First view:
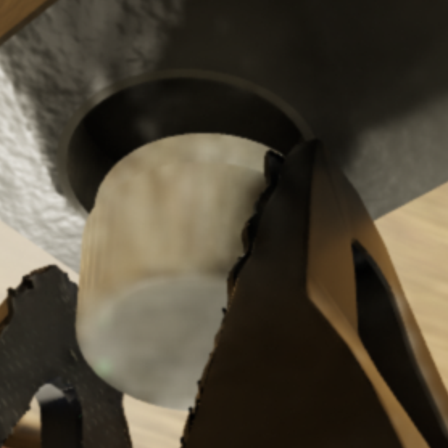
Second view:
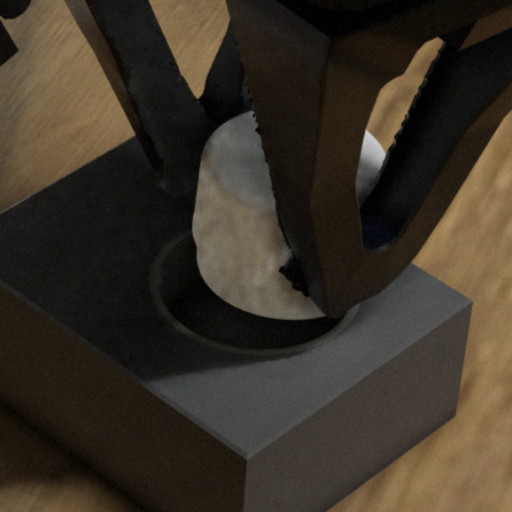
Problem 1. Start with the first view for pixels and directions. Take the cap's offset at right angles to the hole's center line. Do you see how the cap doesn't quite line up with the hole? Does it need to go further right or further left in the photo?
It needs to go further left.

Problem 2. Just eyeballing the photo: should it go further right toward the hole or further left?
It should go further left.

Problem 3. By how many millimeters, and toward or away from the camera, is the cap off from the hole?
4.9 mm away from the camera.
